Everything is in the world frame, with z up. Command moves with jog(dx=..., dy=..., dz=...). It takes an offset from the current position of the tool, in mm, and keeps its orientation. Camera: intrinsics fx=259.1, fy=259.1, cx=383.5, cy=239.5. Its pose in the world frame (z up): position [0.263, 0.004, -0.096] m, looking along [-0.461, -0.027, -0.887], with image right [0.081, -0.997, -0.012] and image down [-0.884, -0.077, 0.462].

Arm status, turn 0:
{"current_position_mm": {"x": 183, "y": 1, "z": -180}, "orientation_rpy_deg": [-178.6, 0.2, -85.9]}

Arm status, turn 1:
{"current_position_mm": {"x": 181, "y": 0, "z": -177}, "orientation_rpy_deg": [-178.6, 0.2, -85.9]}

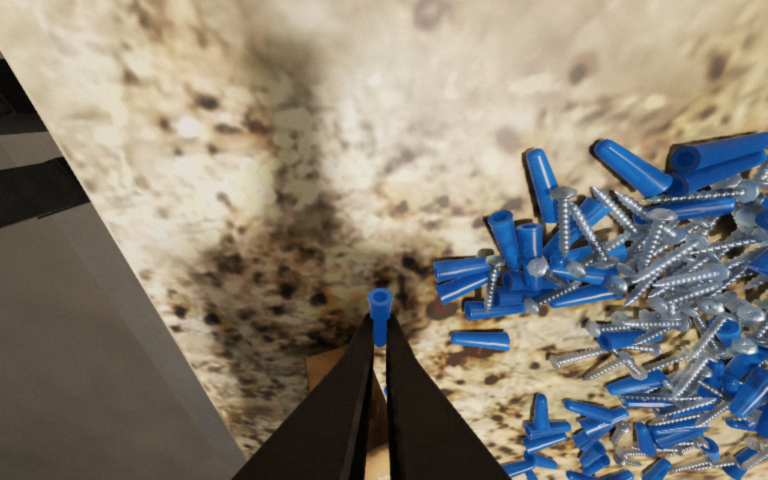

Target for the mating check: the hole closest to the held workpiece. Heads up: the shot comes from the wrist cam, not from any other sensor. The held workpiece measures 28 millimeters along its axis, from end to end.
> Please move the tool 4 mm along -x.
jog(dx=-4, dy=0, dz=0)
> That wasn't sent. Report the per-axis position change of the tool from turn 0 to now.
{"x": -2, "y": -1, "z": 3}
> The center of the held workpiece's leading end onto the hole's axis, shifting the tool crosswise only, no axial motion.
jog(dx=0, dy=4, dz=15)
